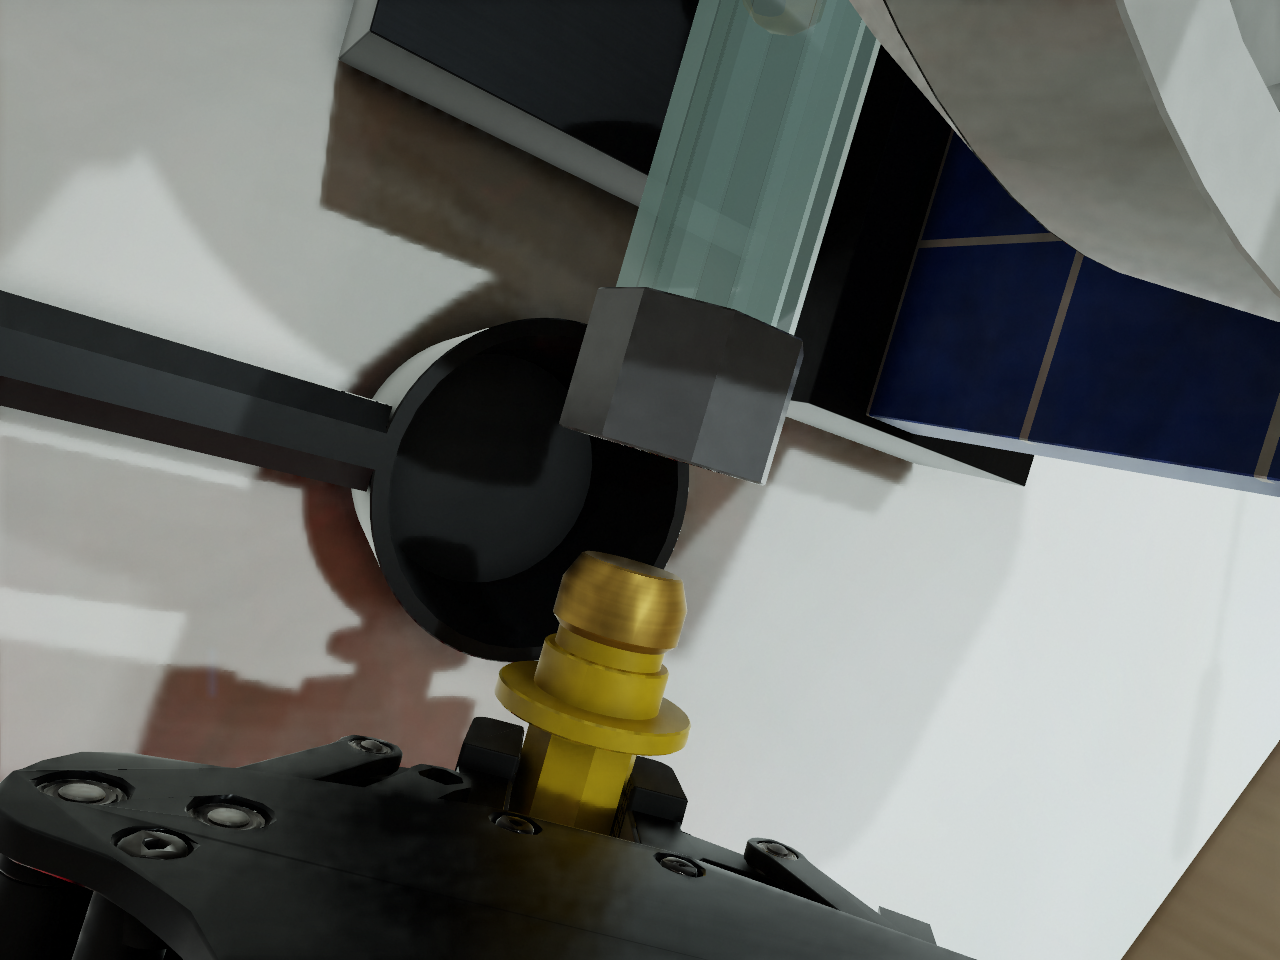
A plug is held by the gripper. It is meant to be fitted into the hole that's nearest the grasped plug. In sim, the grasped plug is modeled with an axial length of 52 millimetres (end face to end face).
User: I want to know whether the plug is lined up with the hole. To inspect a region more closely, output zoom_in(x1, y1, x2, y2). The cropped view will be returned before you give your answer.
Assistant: zoom_in(340, 390, 910, 960)
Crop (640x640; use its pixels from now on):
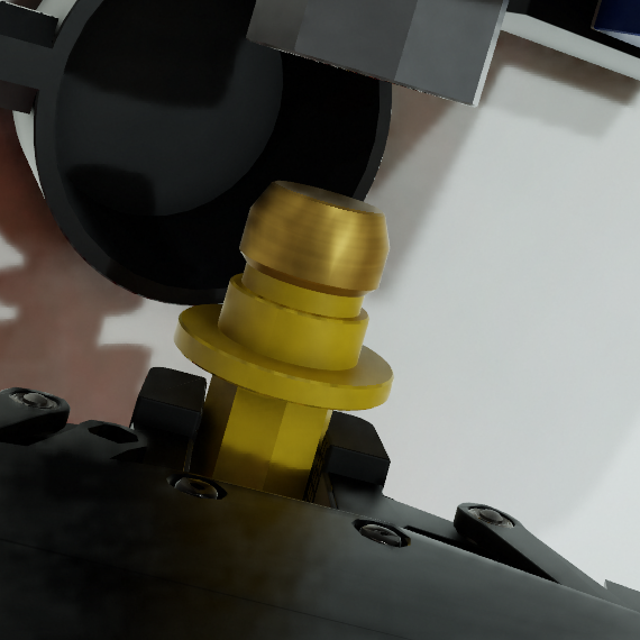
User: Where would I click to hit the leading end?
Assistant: (328, 196)
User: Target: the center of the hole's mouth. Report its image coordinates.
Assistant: (363, 74)
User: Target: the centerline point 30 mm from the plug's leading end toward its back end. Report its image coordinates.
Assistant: (264, 425)
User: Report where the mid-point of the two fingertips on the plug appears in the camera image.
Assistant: (244, 459)
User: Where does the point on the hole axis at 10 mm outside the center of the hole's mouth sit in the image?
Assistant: (341, 150)
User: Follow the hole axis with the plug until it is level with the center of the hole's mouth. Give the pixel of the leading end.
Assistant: (364, 75)
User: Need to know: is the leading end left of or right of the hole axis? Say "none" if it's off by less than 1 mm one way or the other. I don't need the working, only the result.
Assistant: none
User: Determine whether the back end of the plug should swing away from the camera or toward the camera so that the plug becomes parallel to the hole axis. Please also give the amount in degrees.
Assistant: Away, 1.2 degrees
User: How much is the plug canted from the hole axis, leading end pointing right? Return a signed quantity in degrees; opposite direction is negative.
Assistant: -0.6
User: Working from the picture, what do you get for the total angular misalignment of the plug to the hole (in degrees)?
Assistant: 1.3 degrees
